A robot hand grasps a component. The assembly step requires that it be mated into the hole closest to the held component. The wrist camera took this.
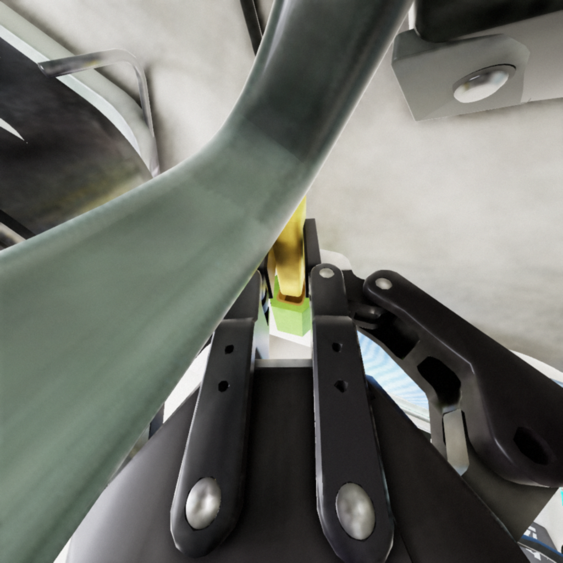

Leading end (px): x=293, y=283
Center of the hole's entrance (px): x=293, y=288
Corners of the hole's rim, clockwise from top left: x=286, y=273, x=308, y=277, x=301, y=304, x=277, y=299
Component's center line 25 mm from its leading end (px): x=291, y=265
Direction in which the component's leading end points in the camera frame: [0.09, 0.51, 0.86]
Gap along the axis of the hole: 1.2 mm
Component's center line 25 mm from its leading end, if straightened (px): x=291, y=261
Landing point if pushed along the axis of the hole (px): x=293, y=284
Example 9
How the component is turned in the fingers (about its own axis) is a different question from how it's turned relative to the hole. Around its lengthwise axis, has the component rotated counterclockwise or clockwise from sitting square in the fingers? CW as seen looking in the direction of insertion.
Clockwise
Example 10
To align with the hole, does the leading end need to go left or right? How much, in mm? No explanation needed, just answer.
0.0 mm
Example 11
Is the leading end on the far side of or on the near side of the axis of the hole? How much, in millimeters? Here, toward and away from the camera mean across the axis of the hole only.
Far side, 3.1 mm
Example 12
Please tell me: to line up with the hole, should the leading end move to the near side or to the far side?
Near side
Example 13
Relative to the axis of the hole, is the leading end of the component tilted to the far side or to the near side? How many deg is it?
Far side, 7 deg
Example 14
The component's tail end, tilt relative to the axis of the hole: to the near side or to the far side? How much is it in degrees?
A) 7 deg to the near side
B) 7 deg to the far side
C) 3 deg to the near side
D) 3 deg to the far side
A
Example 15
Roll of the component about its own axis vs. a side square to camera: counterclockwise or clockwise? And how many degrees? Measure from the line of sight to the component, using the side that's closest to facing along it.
Clockwise, 14 deg
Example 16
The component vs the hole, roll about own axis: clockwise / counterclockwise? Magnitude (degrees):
Counterclockwise, 5 deg
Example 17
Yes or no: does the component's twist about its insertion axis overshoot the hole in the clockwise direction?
No
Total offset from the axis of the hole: 3.1 mm
